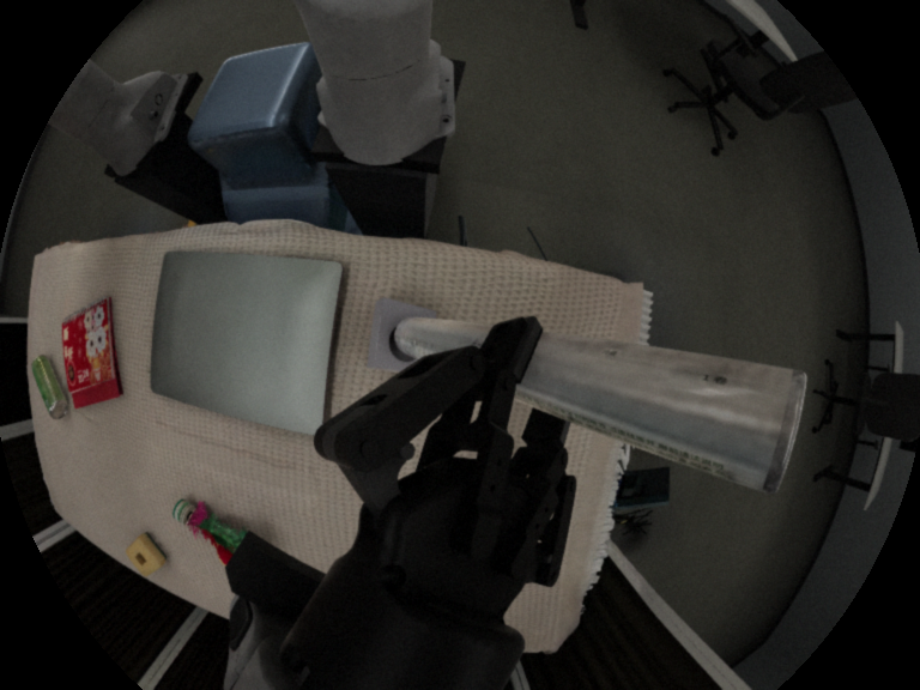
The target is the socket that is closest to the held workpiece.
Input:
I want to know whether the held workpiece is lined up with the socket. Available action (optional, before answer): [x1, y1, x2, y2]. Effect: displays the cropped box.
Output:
[360, 290, 490, 420]
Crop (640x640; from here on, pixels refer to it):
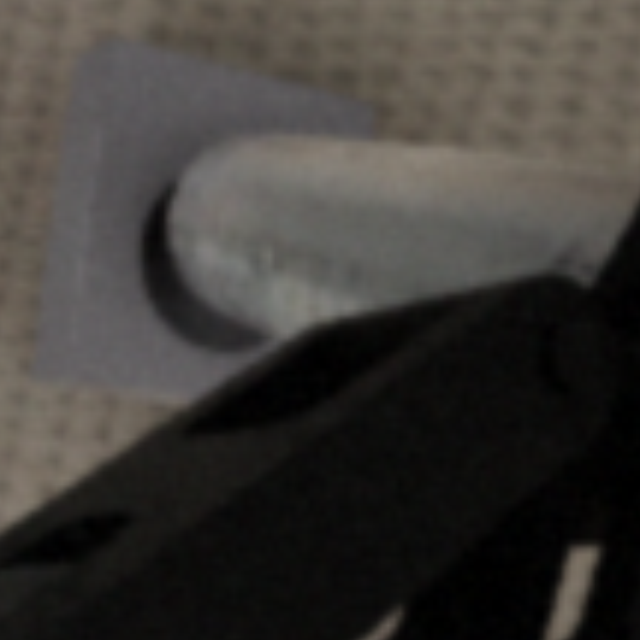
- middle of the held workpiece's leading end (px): x=253, y=224
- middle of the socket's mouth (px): x=226, y=260
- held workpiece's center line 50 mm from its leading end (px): x=355, y=251
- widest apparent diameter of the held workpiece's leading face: 183 px
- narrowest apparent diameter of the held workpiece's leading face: 170 px
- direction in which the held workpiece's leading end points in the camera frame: [-0.49, -0.12, 0.87]
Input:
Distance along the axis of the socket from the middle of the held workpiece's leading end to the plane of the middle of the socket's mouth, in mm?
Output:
Can't tell exactly from this far: roughly 0 to 24 mm. A closer look would help.
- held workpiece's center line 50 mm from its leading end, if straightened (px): x=383, y=186
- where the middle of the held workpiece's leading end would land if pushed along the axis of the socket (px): x=234, y=230
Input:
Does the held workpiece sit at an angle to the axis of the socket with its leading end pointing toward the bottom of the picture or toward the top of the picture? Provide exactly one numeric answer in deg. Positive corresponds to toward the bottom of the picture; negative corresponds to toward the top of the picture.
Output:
-11
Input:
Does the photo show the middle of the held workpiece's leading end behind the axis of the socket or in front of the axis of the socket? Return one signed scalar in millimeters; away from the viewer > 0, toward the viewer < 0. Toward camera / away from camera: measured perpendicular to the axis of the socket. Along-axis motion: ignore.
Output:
3.6
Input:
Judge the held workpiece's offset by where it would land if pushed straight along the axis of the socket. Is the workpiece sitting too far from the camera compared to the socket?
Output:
Yes
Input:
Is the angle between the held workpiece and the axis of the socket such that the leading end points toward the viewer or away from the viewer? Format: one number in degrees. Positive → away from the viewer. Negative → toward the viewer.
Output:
10
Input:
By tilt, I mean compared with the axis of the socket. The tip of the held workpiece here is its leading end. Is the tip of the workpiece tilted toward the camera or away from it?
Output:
away
